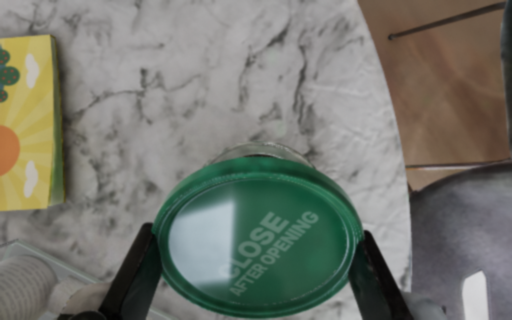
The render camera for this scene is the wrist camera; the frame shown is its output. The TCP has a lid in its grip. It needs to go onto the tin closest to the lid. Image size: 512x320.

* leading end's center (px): [257, 245]
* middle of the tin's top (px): [258, 213]
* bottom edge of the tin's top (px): [258, 285]
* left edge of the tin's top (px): [185, 213]
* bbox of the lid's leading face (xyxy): [154, 156, 360, 306]
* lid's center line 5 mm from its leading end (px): [257, 254]
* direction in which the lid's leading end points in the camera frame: [0.00, -0.50, 0.87]
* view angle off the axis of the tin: 14°
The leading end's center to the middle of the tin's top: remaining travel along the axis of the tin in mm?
Can't tell exactly when looking along the axis: probably 28 to 45 mm. A look from the side would help.
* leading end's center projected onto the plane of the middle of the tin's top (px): [258, 220]
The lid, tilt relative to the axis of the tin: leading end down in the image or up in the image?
up
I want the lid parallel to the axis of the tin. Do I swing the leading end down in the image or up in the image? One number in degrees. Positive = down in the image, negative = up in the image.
27
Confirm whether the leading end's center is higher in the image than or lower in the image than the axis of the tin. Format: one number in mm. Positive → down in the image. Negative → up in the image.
3.9
